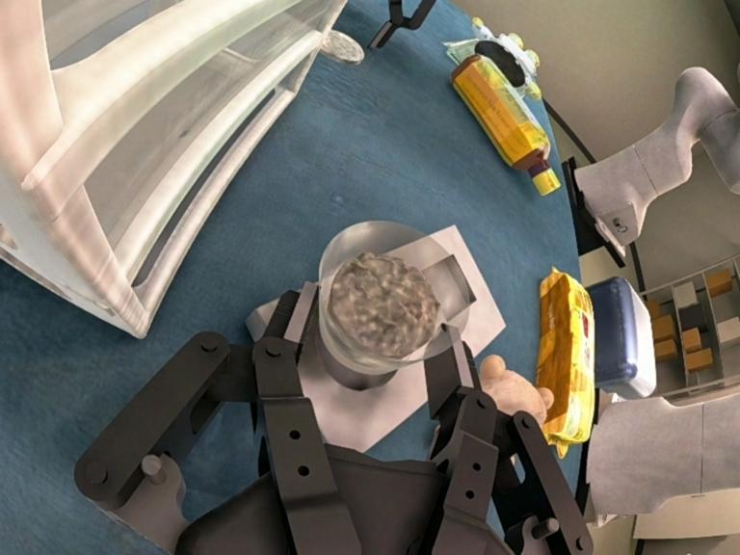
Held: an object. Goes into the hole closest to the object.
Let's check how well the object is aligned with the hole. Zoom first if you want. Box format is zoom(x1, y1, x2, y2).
zoom(240, 210, 470, 440)
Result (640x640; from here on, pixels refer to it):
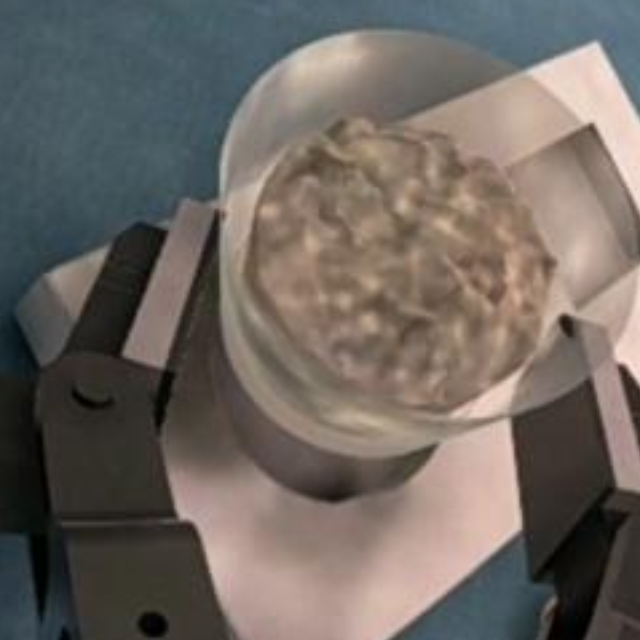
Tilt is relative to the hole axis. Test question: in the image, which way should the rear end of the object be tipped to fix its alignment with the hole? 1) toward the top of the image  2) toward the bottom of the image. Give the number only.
2
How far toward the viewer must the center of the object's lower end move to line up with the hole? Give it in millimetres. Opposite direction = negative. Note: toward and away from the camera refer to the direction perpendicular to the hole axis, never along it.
-1.8
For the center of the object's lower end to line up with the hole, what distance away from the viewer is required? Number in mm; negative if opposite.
1.8
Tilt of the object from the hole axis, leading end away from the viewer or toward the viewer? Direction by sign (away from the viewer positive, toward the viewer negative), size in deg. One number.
8.4
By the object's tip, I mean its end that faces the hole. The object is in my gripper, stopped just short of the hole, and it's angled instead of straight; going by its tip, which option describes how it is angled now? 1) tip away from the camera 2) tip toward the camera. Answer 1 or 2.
1
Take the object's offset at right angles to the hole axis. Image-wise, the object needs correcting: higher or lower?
Lower
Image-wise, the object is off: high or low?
High
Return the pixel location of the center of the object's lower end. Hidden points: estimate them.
x=359, y=323
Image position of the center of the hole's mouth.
x=341, y=362
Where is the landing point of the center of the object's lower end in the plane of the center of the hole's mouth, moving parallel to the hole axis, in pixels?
x=323, y=337
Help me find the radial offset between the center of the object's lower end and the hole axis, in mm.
5.6 mm
